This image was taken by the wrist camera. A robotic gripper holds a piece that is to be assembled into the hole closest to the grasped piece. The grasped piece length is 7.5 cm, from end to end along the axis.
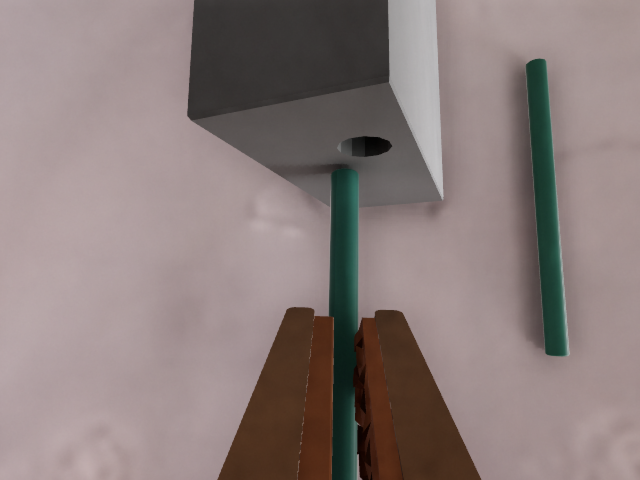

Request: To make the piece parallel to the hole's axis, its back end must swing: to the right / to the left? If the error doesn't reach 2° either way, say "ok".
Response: ok
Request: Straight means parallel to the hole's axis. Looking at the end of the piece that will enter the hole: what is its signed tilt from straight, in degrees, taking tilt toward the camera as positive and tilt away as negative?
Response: -3.7°
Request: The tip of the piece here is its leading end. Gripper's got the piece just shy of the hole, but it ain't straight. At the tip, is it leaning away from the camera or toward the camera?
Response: Away
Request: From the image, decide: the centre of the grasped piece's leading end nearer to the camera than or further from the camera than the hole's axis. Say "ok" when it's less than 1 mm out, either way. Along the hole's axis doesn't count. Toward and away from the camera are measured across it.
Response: Further
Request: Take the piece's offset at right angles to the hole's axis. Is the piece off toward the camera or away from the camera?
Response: away from the camera
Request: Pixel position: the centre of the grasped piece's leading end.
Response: [344, 172]
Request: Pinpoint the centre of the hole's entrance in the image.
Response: [364, 147]
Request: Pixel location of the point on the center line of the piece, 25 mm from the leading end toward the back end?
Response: [343, 313]
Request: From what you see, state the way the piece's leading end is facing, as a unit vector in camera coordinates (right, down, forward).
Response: [0.02, -0.98, 0.22]
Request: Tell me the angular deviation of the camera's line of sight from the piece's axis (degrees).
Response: 68.1
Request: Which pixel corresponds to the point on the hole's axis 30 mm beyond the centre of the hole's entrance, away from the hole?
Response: [366, 342]
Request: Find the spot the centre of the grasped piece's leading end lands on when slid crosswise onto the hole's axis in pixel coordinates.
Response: [364, 153]
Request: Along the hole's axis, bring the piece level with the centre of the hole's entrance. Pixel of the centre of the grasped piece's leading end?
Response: [344, 167]
